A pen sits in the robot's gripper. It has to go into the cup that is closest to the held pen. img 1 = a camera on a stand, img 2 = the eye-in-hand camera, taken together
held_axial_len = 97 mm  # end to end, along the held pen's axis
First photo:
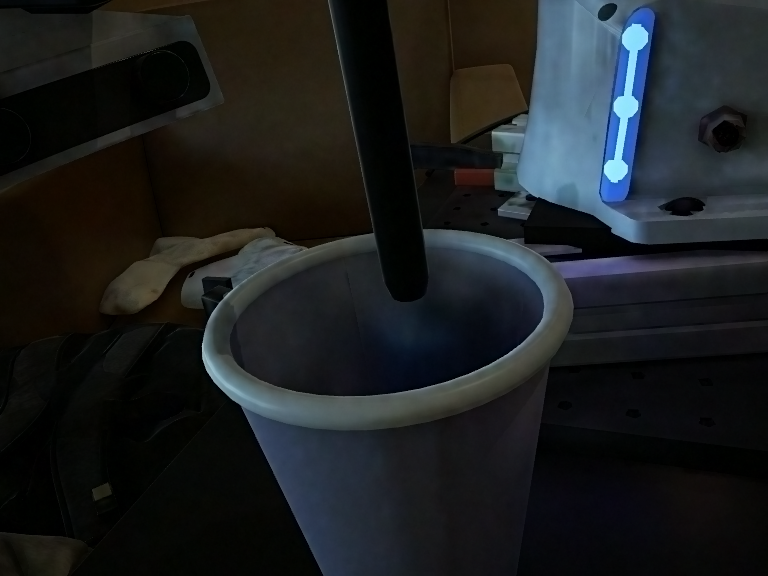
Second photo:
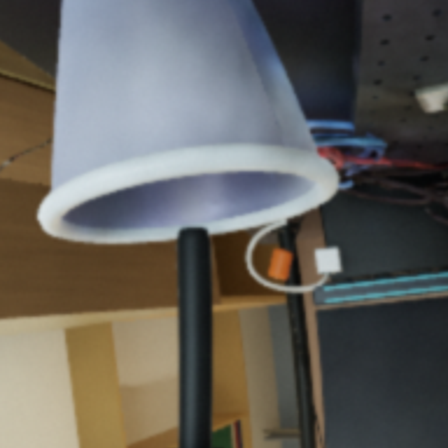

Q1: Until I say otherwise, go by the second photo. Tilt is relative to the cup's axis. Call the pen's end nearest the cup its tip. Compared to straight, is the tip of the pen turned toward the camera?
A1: Yes

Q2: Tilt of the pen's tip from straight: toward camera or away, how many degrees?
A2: Toward, 2°

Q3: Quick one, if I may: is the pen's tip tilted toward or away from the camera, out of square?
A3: Toward

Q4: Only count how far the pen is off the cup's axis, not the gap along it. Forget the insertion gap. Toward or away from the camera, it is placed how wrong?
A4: Too far away from the camera

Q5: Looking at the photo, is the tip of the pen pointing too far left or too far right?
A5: It's pointing too far right.
